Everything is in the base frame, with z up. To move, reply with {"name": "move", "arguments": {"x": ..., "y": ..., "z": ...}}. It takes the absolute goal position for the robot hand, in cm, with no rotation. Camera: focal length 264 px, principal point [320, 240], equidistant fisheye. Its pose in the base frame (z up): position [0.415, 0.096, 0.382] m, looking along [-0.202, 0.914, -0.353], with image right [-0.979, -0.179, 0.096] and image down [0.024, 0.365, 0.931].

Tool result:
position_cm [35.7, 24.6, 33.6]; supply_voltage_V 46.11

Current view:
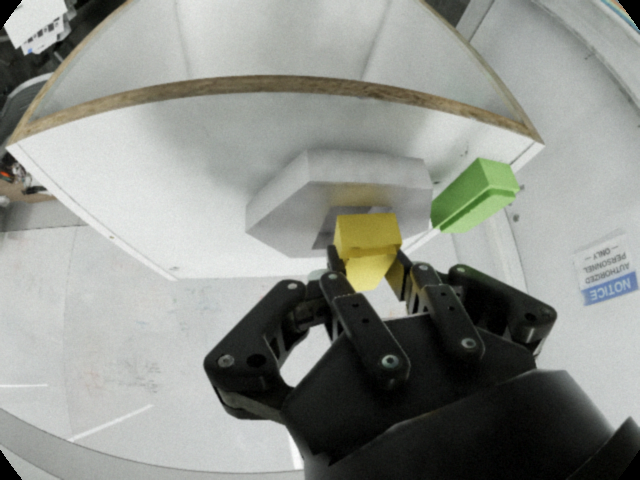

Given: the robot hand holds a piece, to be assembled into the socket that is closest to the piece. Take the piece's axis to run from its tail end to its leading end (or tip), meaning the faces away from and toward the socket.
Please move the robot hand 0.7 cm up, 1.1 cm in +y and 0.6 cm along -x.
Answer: {"name": "move", "arguments": {"x": 35.1, "y": 25.7, "z": 34.3}}
